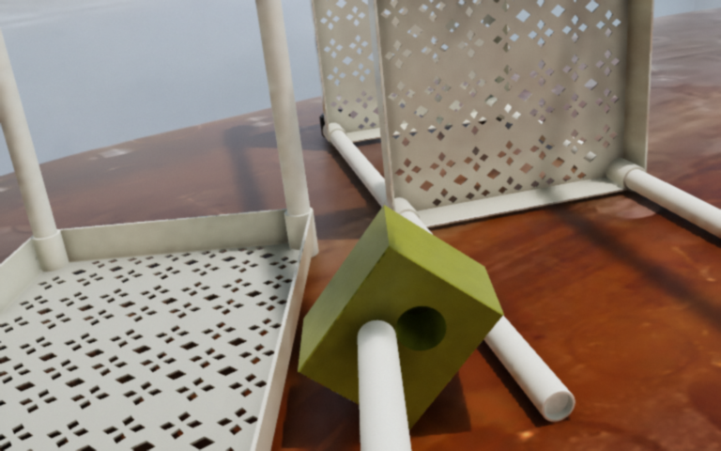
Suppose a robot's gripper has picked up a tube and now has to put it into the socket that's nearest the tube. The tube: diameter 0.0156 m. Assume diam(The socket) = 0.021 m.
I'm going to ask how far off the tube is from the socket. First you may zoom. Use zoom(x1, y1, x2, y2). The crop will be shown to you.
zoom(210, 190, 470, 450)
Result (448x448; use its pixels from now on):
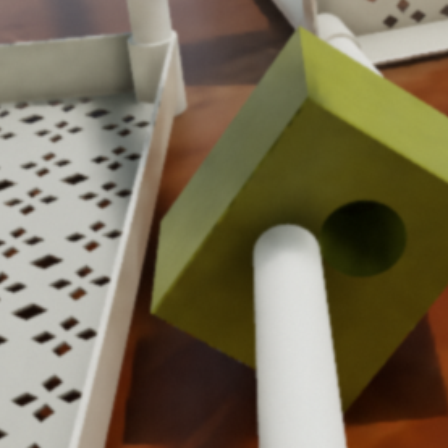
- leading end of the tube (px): (286,254)
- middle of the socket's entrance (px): (363,239)
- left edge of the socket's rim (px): (319,244)
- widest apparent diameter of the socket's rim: 88 px
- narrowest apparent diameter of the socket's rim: 76 px
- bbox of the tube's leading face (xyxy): [253, 224, 319, 283]
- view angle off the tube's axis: 28°
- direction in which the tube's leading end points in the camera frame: [-0.02, -0.33, 0.94]
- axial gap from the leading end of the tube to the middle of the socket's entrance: 7 mm
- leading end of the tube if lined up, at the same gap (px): (365,253)
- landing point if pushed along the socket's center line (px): (285,239)

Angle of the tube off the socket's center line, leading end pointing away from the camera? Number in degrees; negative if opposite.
2

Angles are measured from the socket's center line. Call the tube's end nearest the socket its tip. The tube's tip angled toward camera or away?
away

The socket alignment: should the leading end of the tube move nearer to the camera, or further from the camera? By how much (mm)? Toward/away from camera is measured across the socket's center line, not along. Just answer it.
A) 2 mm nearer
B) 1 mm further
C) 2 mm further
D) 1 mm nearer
C

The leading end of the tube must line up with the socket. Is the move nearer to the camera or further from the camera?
further
